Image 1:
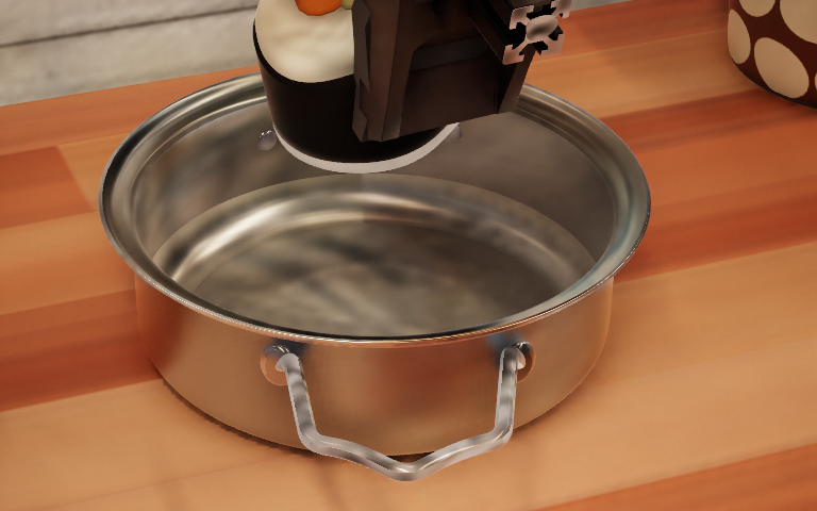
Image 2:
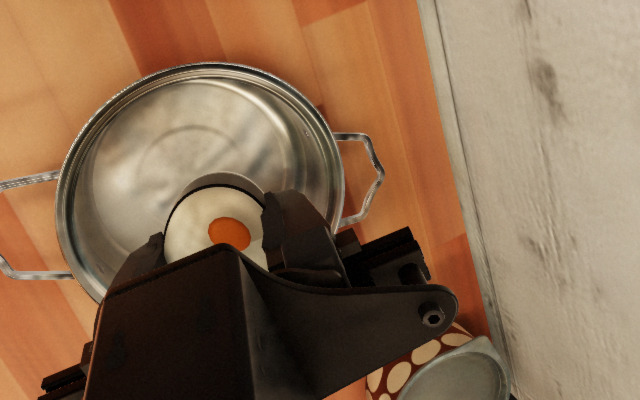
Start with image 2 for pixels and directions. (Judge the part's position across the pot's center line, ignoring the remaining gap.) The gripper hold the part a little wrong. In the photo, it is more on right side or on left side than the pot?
Right side
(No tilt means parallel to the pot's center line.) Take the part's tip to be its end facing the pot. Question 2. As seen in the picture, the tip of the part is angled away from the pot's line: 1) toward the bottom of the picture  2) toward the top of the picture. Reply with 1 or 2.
1
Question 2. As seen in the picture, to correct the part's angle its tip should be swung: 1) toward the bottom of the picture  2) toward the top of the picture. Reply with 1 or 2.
2
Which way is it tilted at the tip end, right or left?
right
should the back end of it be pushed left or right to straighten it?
right
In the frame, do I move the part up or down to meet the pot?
up
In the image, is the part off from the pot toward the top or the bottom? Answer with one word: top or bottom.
bottom
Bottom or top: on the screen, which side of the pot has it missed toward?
bottom
